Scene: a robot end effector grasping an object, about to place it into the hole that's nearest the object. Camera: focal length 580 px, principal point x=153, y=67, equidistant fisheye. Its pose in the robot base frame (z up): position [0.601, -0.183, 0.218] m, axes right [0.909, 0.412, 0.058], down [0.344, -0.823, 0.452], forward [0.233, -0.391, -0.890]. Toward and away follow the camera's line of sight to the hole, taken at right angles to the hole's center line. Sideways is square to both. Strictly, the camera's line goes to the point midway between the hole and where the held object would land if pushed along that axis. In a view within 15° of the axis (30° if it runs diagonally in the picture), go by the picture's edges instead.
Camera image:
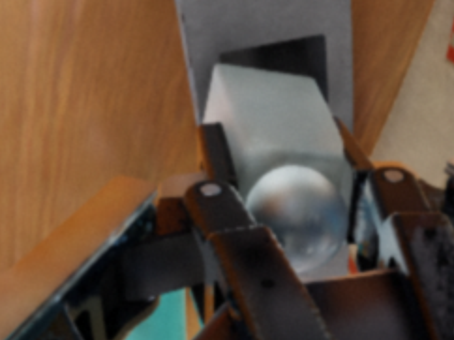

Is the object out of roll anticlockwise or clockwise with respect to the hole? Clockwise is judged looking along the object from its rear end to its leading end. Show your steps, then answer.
Across its leading end, its midline runs from x=204, y=110 to x=303, y=124
Matched to the hole, that would run from x=204, y=126 to x=304, y=108
So it's rolled about 19° clockwise
So: clockwise

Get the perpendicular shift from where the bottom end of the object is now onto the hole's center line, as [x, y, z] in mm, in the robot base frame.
[4.5, 10.3, 0.0]

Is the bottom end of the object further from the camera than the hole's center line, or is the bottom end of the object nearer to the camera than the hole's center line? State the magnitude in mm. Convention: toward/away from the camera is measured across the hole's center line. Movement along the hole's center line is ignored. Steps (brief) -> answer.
Leading end at x=254, y=117, hole at x=276, y=91
Gap along the axis ≈ 4.8 mm
Pushed straight in, it lands at x=252, y=110
Its miss has a component of 7.6 px further from the camera
Scale that way ≈ 2.39 px/mm
Offset = 7.6 / 2.39 = 3.2 mm
So: further, 3.2 mm

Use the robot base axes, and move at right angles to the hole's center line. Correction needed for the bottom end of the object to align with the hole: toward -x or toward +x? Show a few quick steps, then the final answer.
Move to the right ≈ 10.7 mm, along [0.64, 0.77, 0.00]
Move further from the camera ≈ -3.2 mm, along [0.77, -0.64, 0.00]
x: 10.7 × 0.64 + -3.2 × 0.77 = 4.4 mm
So: +x

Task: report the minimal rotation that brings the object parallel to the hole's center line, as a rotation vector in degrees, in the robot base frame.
[7, 8, 0]

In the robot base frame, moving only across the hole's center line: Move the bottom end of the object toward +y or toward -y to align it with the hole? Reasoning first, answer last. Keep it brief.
Move to the right ≈ 10.7 mm, along [0.64, 0.77, 0.00]
Move further from the camera ≈ -3.2 mm, along [0.77, -0.64, 0.00]
y: 10.7 × 0.77 + -3.2 × -0.64 = 10.3 mm
So: +y

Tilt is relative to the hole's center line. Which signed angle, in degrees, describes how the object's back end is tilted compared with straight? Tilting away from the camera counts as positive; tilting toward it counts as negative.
-10°

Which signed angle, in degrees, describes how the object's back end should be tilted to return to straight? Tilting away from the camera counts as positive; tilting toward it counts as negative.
+10°

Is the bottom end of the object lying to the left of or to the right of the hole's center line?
left

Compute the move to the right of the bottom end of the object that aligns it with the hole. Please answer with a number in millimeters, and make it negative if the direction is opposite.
10.7

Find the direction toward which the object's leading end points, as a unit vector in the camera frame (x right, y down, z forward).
[0.01, -0.29, 0.96]

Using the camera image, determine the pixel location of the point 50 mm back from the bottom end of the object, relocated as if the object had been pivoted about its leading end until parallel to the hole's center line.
x=291, y=213
